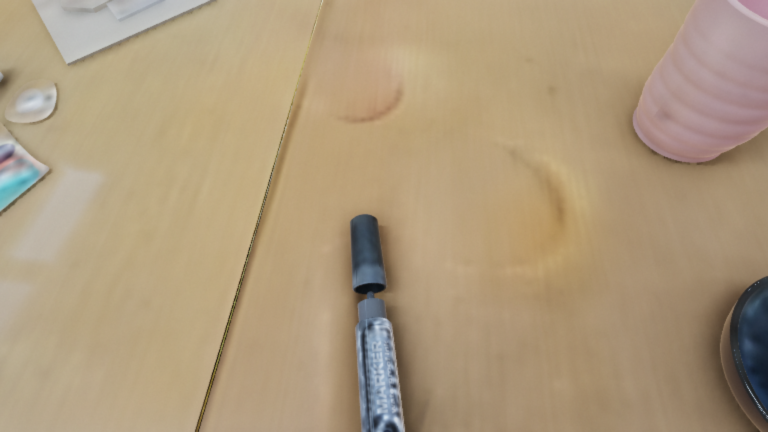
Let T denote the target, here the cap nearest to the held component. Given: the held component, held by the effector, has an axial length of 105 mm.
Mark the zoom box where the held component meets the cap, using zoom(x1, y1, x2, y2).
zoom(290, 250, 420, 380)
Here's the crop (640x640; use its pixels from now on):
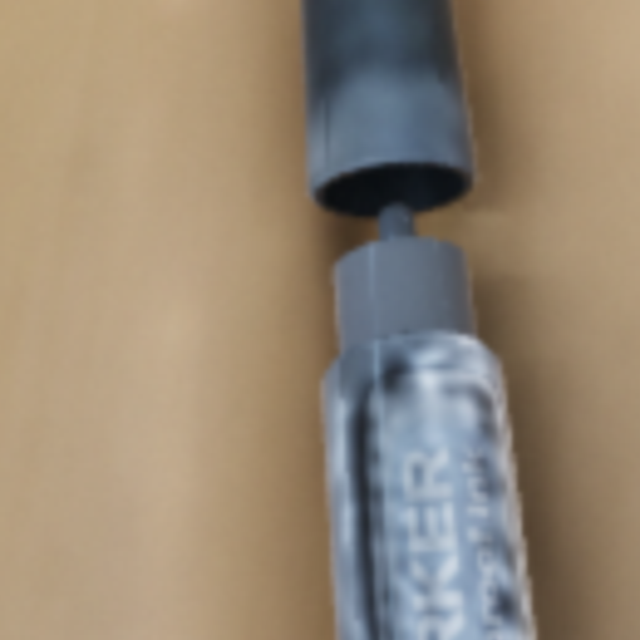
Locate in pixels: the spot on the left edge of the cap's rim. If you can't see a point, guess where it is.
(321, 198)
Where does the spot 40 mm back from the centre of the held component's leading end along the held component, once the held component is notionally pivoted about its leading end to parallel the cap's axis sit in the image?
(430, 584)
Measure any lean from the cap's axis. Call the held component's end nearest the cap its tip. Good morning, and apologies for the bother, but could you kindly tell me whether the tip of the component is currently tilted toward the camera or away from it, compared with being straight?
Away
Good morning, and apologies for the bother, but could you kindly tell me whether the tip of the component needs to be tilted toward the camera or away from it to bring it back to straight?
Toward
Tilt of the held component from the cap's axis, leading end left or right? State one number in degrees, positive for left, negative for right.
0
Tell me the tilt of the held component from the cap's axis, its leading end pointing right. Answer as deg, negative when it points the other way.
0
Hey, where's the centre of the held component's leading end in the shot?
(395, 205)
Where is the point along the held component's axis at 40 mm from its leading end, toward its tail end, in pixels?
(429, 574)
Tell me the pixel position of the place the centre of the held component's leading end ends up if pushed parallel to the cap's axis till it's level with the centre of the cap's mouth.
(393, 188)
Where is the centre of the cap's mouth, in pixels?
(393, 190)
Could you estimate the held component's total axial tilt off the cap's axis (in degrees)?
6°
